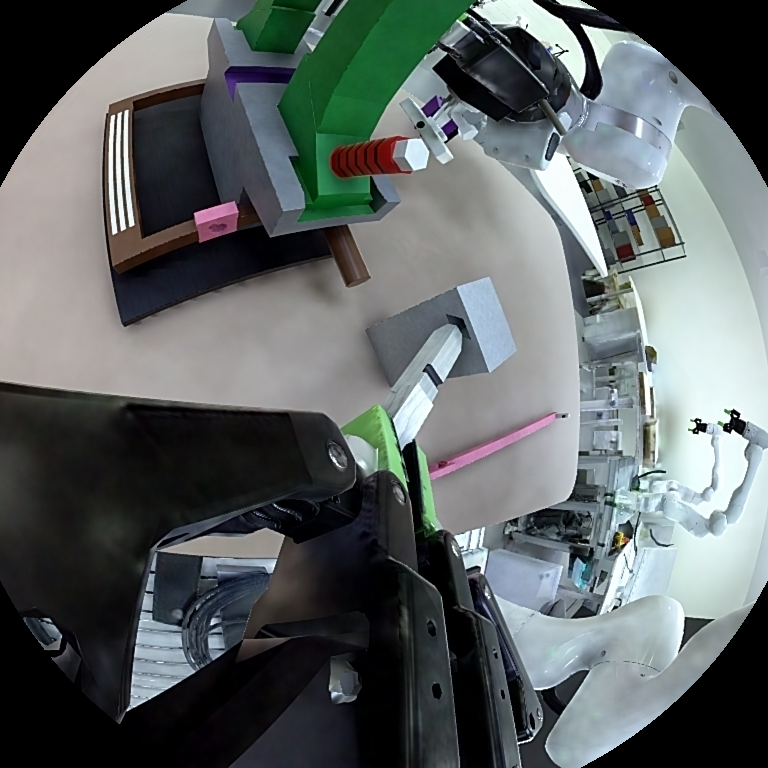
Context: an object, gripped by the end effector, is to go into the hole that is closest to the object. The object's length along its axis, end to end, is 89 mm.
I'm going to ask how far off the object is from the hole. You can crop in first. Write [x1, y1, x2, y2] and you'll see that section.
[350, 300, 500, 450]
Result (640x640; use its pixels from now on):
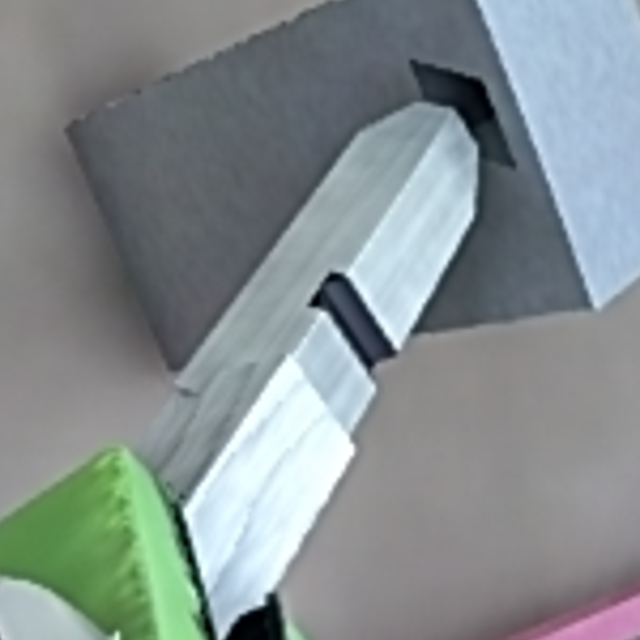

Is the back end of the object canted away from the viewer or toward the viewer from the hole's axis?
toward

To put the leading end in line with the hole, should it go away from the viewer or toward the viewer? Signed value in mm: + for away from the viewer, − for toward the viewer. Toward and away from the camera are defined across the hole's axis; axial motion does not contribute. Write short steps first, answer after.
Leading end at (448, 124), hole at (462, 113)
Gap along the axis ≈ 3.4 mm
Pushed straight in, it lands at (463, 117)
Its miss has a component of 1.0 px away from the viewer
Scale that way ≈ 5.95 px/mm
Offset = 1.0 / 5.95 = 0.2 mm
Final answer: -0.2

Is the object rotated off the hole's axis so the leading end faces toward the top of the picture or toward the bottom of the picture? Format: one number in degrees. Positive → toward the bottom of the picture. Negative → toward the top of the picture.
-17
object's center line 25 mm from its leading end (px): (377, 235)
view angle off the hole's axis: 39°
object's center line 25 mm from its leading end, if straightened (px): (321, 189)
